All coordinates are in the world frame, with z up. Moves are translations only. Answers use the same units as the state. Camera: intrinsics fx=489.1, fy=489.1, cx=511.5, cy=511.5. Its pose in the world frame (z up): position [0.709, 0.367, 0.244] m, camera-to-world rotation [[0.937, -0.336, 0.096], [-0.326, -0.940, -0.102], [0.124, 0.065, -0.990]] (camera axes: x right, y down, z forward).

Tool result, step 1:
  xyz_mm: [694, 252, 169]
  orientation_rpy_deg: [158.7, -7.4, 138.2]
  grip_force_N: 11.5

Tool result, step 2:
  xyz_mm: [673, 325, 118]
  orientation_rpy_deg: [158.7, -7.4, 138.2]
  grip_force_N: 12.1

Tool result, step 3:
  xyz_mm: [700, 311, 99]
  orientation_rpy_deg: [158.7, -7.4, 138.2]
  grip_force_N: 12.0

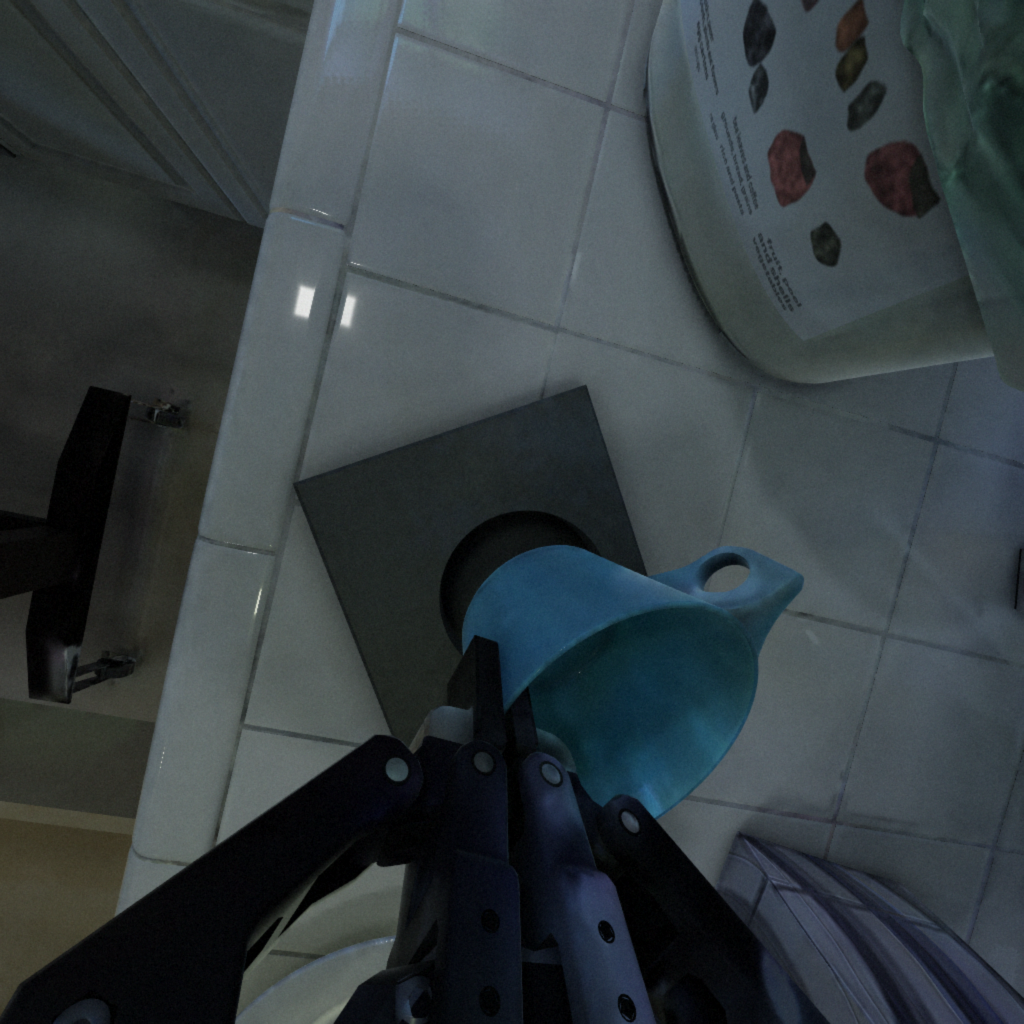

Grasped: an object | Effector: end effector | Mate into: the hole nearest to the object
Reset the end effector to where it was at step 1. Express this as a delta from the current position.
[-6, -59, 70]
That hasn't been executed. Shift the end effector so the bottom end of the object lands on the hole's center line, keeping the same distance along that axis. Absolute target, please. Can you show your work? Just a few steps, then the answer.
Now at [700, 311, 99]
Move by [-1, 4, 0]
x: 700 - 1 = 699
y: 311 + 4 = 315
z: 99 + 0 = 99
=> [699, 315, 99]
